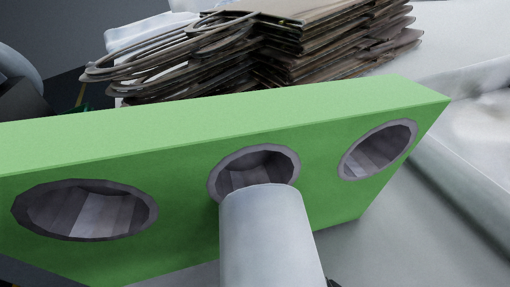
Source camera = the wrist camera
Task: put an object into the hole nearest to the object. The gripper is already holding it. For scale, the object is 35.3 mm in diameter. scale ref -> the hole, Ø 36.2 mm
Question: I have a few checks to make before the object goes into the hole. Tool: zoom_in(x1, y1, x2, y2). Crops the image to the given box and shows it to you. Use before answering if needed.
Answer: zoom_in(150, 87, 350, 287)
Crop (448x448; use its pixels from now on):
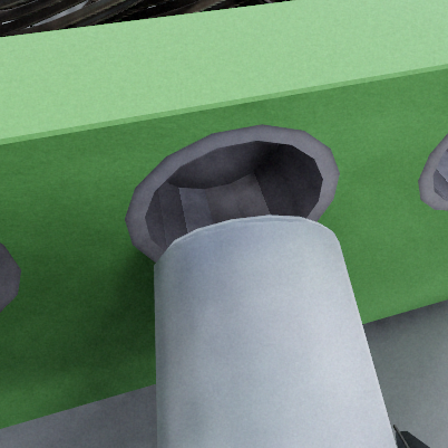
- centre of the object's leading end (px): (245, 247)
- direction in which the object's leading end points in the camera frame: [-0.13, -0.82, 0.56]
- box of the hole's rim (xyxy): [146, 142, 323, 260]
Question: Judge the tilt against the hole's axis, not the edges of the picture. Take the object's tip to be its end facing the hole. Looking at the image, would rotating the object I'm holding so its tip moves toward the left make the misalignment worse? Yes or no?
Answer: No
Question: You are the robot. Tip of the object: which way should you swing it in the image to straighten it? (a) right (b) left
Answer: b
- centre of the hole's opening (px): (237, 208)
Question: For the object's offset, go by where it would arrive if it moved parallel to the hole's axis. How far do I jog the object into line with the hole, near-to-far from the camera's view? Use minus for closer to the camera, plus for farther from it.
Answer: -4 mm
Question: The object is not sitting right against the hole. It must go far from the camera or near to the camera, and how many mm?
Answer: Near to the camera, by 4 mm.
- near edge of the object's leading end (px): (231, 215)
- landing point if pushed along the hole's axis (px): (237, 221)
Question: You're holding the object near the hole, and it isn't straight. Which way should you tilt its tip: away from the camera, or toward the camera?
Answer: away
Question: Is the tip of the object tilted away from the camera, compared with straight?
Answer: No
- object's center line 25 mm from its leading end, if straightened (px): (290, 386)
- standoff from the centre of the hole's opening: 6 mm
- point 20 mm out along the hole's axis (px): (268, 303)
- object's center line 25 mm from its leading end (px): (268, 397)
